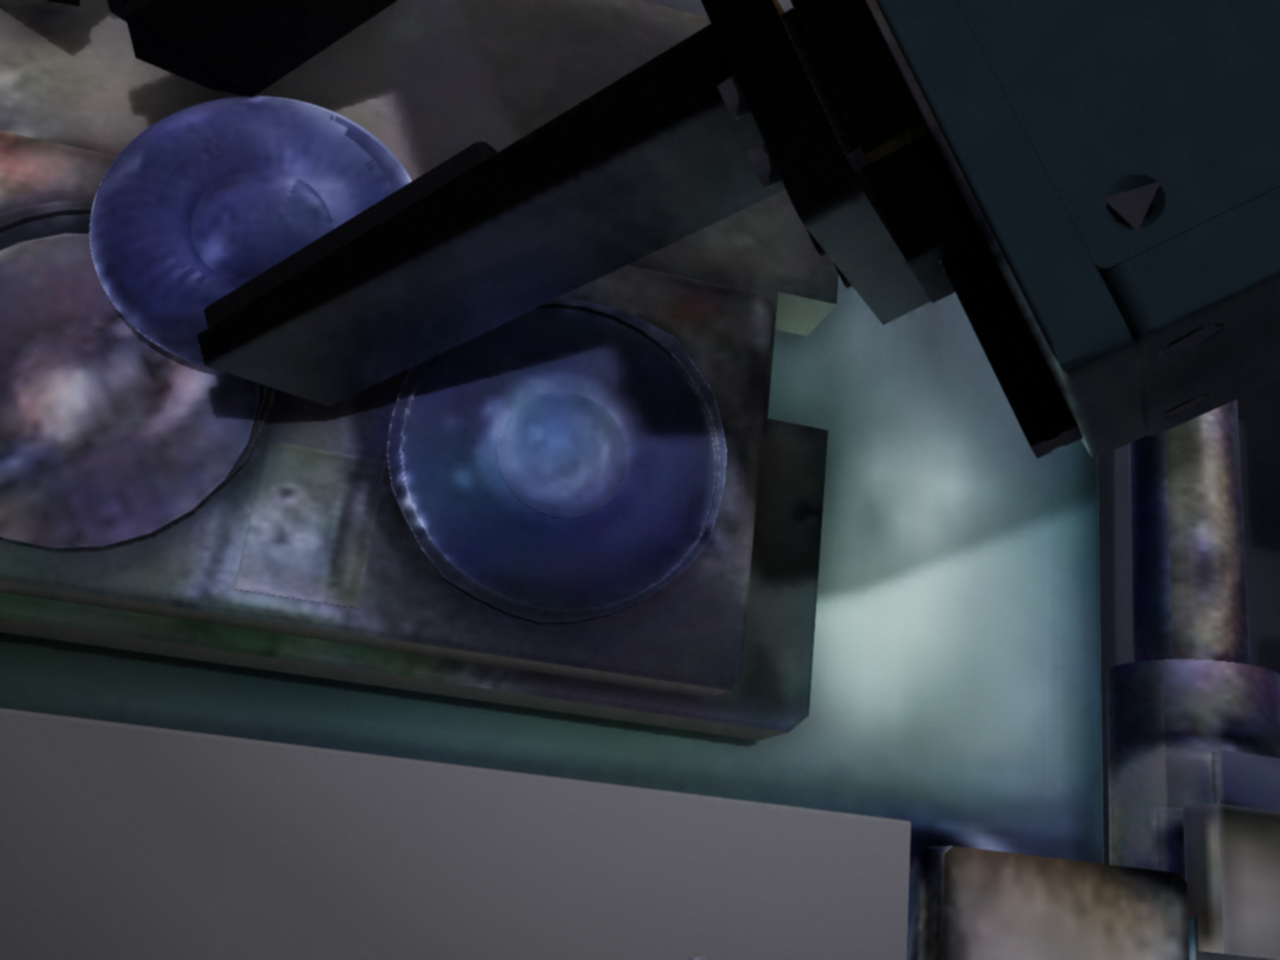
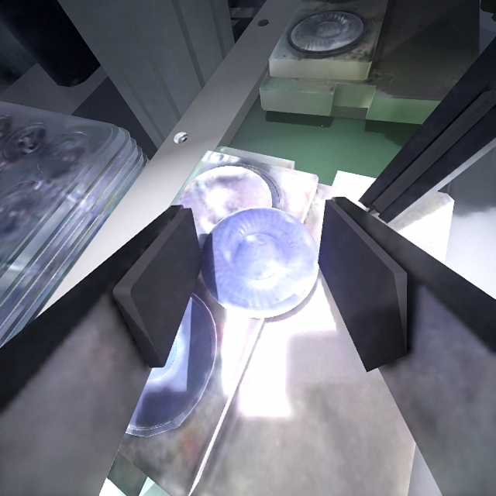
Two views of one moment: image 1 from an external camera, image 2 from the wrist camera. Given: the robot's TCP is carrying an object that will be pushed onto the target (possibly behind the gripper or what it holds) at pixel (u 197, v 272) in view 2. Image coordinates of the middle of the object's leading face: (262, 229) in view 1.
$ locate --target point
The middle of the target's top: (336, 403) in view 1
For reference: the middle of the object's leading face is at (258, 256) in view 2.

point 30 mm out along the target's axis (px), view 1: (337, 317)
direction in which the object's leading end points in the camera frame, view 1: [-0.19, 0.37, 0.91]
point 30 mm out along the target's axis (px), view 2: (157, 242)
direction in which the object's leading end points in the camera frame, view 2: [0.07, 0.40, 0.91]
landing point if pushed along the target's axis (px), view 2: (259, 260)
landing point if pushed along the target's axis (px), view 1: (264, 243)

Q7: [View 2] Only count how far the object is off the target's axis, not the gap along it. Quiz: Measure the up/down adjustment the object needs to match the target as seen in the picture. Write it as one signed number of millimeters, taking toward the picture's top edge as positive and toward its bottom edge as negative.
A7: -3.8 mm

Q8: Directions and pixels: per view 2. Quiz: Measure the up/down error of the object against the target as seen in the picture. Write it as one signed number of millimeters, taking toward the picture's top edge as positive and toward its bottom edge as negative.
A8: +3.8 mm
